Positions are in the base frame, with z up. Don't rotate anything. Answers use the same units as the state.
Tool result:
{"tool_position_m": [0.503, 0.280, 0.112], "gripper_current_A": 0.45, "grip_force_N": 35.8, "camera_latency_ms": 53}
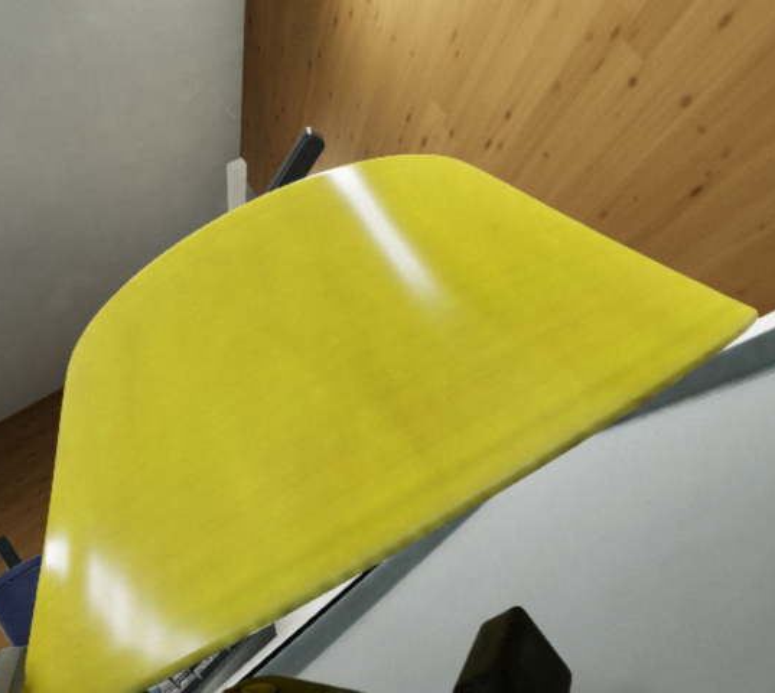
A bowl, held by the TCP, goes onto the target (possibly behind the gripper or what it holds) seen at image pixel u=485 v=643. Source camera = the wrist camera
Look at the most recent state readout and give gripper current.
0.45 A

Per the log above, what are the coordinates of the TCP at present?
[0.503, 0.280, 0.112]
